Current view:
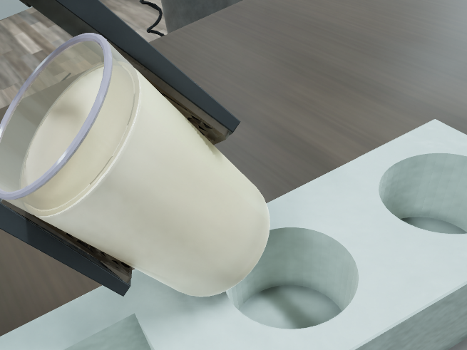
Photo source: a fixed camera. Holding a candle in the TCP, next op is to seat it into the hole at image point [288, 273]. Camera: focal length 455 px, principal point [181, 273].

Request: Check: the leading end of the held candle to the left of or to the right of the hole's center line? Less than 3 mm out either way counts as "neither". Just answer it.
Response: left
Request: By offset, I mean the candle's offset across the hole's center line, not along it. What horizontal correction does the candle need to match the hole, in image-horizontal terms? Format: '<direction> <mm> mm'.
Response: right 27.0 mm
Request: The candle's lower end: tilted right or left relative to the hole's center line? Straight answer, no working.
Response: right
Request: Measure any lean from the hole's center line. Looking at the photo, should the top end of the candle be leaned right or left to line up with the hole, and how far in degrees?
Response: Right, 27.0°
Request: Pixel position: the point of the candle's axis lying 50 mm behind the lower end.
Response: [128, 176]
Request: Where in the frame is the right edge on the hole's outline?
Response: [357, 266]
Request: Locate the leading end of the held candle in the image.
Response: [215, 239]
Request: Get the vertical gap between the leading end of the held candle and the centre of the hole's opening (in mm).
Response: 11.7 mm
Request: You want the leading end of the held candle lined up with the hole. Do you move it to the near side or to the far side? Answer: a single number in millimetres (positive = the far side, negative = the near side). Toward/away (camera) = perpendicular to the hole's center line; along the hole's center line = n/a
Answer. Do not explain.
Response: -11.9
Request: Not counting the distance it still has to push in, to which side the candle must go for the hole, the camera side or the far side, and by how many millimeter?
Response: To the camera side, 11.9 mm.
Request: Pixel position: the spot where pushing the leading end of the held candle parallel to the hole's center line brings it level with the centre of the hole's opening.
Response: [219, 258]
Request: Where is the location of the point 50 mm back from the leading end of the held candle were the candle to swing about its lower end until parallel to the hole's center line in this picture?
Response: [195, 129]
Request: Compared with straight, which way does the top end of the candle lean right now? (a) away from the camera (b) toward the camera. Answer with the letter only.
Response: b
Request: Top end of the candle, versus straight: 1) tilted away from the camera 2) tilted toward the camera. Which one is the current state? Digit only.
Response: 2
